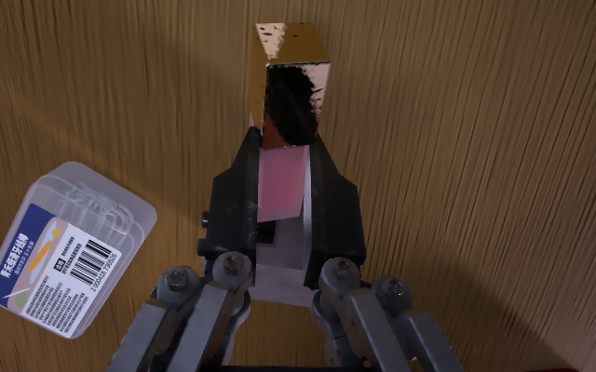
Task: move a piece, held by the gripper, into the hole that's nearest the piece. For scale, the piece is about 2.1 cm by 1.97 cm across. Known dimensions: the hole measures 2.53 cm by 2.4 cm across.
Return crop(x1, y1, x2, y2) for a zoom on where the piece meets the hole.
crop(130, 20, 380, 270)
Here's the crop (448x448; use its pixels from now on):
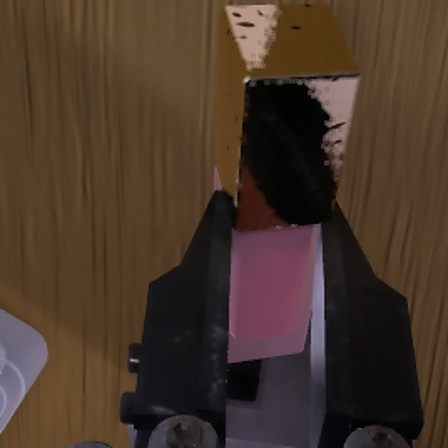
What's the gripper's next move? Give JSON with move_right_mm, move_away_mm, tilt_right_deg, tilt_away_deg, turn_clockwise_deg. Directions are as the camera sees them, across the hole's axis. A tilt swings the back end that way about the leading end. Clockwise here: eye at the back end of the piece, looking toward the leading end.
{"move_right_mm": -9.2, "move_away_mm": 0.5, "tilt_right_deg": 0, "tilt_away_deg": -1, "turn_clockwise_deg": 20}
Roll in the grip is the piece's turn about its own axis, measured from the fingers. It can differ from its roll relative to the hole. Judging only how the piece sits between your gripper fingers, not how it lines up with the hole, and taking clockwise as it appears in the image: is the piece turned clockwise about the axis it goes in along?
No
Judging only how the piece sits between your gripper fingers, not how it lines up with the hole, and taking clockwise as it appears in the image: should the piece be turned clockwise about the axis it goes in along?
Yes
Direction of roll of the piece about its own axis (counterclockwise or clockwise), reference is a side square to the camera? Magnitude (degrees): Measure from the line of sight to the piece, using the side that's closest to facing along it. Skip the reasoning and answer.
Counterclockwise, 18°
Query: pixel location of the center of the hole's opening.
(216, 354)
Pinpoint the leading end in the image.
(255, 324)
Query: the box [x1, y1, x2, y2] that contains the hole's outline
[161, 309, 267, 402]
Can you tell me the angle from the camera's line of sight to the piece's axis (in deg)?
36°
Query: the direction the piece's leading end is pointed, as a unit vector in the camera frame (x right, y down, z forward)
[-0.12, 0.61, 0.78]
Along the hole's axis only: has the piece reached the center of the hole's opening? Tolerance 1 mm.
No
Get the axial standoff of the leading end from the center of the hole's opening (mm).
15.7 mm
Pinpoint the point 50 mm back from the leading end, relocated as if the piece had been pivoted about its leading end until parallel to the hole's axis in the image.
(270, 179)
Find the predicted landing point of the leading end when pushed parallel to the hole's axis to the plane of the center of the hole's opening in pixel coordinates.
(251, 358)
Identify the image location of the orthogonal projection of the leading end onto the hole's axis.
(218, 320)
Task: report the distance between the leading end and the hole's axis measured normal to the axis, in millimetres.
9.3 mm
